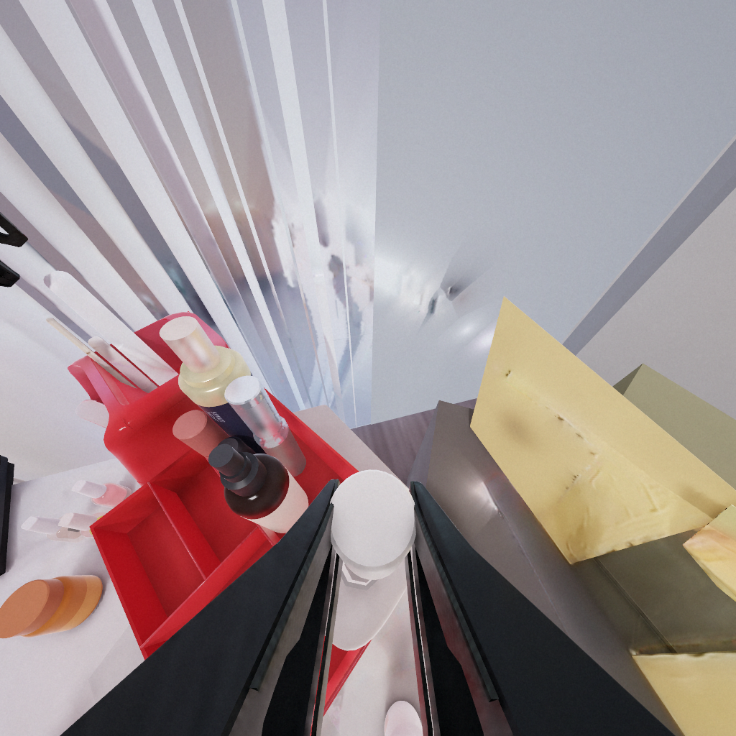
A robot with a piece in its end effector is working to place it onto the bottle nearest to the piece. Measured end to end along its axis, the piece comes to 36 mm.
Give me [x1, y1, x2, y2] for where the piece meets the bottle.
[290, 480, 440, 630]
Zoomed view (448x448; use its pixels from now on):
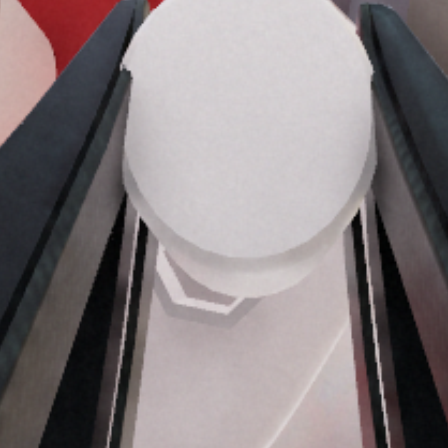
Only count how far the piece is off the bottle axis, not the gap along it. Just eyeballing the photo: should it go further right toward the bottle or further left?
It should go further left.
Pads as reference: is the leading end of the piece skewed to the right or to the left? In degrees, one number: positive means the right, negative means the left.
0
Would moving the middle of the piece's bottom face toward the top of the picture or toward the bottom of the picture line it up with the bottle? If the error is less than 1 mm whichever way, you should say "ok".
down
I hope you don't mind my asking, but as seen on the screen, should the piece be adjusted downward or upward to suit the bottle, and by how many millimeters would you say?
Downward, 5.9 mm
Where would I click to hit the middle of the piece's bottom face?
(247, 166)
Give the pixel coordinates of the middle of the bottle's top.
(212, 227)
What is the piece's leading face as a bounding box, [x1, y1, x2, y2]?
[145, 56, 349, 296]
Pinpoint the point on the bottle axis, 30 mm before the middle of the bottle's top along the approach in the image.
(205, 213)
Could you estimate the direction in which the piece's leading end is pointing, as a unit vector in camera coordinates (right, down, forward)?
[0.02, 0.66, 0.75]
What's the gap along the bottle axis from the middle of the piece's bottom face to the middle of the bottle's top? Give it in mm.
Can't tell exactly when looking along the axis: about 1 to 14 mm. A side view would help.
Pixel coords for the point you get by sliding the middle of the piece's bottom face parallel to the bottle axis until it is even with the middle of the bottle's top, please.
(246, 174)
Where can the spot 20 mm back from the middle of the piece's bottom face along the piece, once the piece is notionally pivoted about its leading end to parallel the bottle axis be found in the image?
(248, 145)
